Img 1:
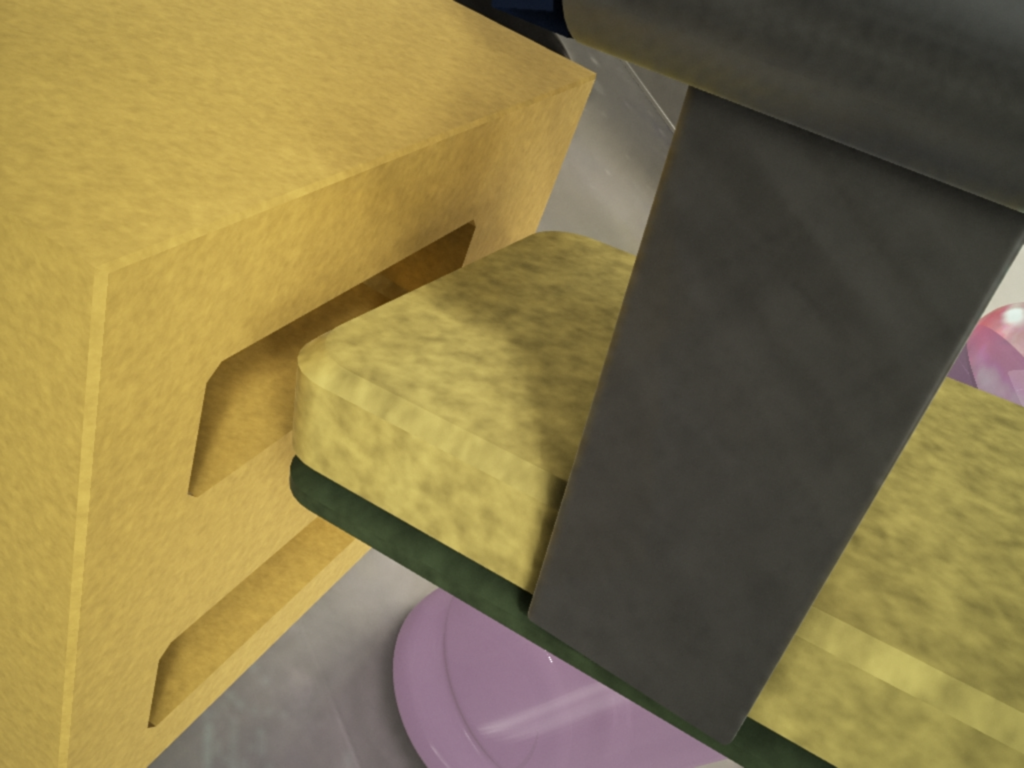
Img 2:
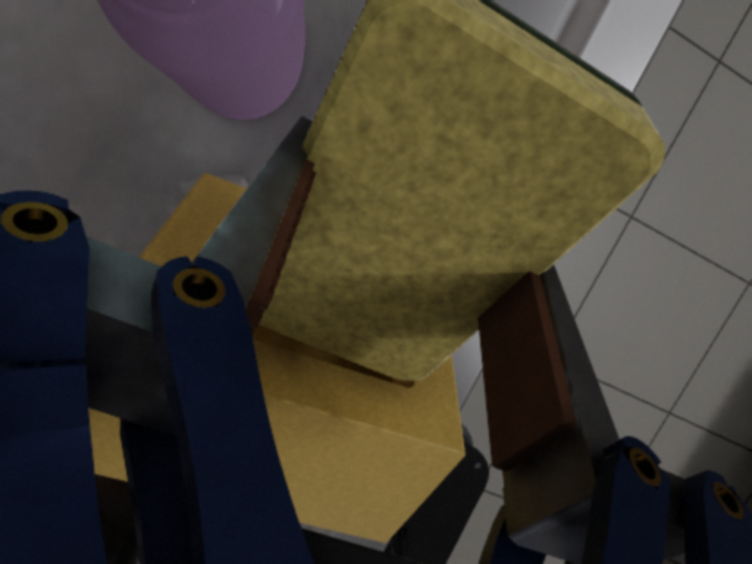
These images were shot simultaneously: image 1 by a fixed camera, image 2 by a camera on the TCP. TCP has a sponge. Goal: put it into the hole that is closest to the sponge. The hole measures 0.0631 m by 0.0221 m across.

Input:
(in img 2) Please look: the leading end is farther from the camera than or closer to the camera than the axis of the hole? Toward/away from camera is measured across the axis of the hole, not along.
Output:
closer
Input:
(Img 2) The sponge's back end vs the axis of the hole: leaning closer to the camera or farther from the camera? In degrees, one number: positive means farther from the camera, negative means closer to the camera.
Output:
-9
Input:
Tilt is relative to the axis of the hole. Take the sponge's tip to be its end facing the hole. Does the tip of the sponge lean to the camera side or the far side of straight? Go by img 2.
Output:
It leans to the far side, by 9°.
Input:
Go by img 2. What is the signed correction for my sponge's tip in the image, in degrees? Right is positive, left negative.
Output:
7°
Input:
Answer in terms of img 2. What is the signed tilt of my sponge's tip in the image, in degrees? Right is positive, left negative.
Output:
-7°
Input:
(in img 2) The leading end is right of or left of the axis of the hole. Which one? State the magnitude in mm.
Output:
0 mm
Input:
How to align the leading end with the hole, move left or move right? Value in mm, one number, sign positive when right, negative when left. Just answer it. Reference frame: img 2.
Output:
0
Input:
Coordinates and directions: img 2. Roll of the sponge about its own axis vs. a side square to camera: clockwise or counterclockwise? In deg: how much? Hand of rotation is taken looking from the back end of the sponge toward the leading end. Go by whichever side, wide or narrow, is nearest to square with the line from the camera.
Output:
18° counterclockwise
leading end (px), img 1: (427, 336)
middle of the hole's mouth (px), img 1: (353, 340)
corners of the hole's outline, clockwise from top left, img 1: (208, 368), (479, 215), (442, 323), (185, 505)
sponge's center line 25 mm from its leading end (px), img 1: (583, 409)
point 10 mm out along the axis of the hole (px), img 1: (409, 375)
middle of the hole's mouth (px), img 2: (327, 337)
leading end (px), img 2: (332, 328)
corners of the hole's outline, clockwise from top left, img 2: (243, 286), (412, 343), (414, 390), (225, 330)
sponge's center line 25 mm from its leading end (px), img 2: (367, 280)
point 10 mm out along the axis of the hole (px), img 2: (338, 316)
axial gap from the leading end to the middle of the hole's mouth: 10 mm
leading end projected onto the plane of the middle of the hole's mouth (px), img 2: (321, 349)
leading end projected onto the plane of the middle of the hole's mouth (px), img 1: (369, 301)
